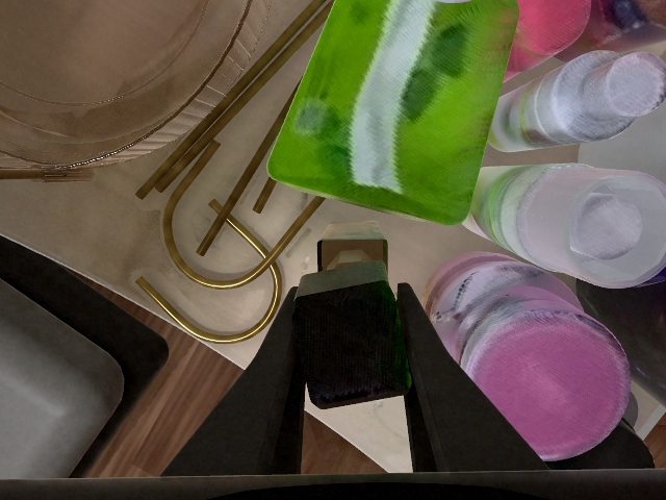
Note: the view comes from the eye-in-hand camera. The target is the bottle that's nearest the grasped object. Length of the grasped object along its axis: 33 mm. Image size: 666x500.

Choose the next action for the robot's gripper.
It's lined up and straight, so slide it straight on.
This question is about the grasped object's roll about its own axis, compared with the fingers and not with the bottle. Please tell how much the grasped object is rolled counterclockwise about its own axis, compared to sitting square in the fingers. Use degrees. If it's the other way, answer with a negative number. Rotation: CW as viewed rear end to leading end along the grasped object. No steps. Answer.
9.0
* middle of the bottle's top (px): [352, 289]
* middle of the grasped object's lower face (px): [351, 313]
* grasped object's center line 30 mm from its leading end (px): [352, 345]
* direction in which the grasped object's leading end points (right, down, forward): [0.03, -0.15, 0.99]
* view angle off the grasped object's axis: 16.0°
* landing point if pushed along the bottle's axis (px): [351, 288]
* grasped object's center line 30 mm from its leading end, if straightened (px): [349, 346]
